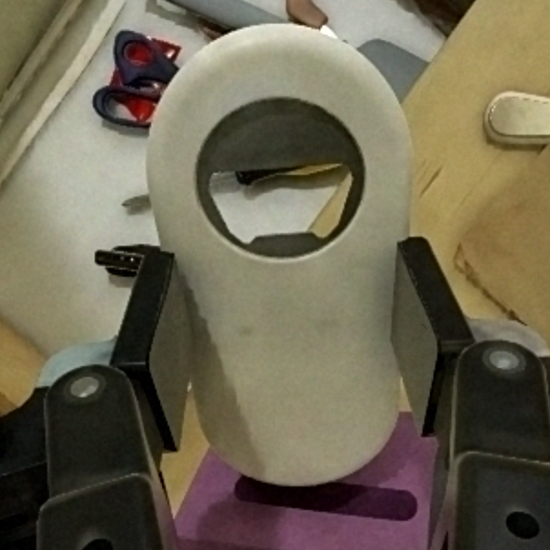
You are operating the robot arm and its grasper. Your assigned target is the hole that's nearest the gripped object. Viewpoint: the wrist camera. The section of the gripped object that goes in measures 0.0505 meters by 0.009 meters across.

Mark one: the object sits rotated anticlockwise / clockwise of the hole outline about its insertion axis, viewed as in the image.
anticlockwise
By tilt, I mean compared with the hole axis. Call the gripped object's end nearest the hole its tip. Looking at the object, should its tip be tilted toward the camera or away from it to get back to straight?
away
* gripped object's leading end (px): (303, 480)
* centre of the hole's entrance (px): (322, 496)
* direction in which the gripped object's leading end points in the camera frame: [0.07, 0.80, 0.59]
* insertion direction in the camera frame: [0.08, 0.78, 0.62]
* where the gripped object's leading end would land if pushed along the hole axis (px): (305, 496)
